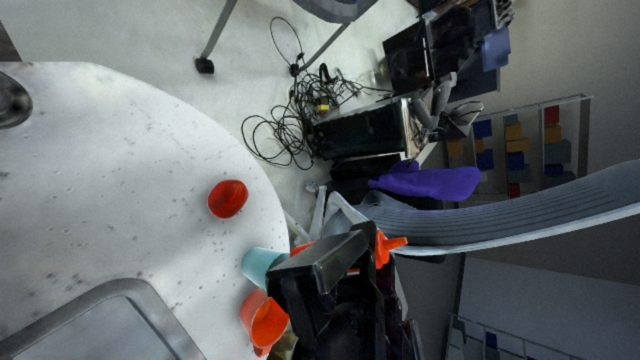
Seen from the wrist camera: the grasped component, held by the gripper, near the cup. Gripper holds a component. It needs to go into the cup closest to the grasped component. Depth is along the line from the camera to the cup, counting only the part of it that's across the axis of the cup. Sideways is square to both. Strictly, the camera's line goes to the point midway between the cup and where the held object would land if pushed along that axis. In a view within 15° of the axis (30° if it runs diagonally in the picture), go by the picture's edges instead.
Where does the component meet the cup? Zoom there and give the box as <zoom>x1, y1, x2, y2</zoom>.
<zoom>170, 140, 390, 360</zoom>
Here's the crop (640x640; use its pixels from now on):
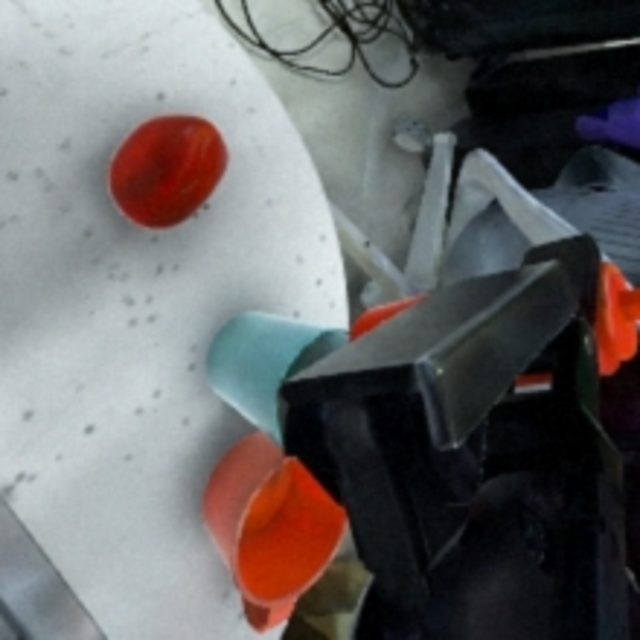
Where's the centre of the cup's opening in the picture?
(328, 394)
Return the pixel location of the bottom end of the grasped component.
(377, 356)
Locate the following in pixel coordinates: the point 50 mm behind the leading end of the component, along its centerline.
(496, 343)
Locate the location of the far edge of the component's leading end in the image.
(405, 369)
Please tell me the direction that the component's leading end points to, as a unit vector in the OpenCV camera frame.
[-0.82, 0.30, 0.49]
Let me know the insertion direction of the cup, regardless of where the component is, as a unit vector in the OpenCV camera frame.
[-0.73, 0.06, 0.68]
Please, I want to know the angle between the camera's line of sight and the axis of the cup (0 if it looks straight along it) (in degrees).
42 degrees
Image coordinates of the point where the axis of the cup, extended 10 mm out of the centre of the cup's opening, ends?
(344, 401)
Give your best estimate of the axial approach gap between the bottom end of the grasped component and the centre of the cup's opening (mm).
24.4 mm
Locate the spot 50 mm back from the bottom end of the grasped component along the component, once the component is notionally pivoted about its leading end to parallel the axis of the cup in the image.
(485, 394)
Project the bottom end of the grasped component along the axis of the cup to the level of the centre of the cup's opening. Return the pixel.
(336, 342)
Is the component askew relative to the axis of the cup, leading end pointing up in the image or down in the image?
down
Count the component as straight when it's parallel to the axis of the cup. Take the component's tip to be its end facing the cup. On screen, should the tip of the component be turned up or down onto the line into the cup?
up
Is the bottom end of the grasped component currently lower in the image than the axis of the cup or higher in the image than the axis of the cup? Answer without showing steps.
higher
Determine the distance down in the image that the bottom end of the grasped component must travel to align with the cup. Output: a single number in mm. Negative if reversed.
+17.9
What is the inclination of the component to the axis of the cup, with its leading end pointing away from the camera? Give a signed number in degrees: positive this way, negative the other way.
-2
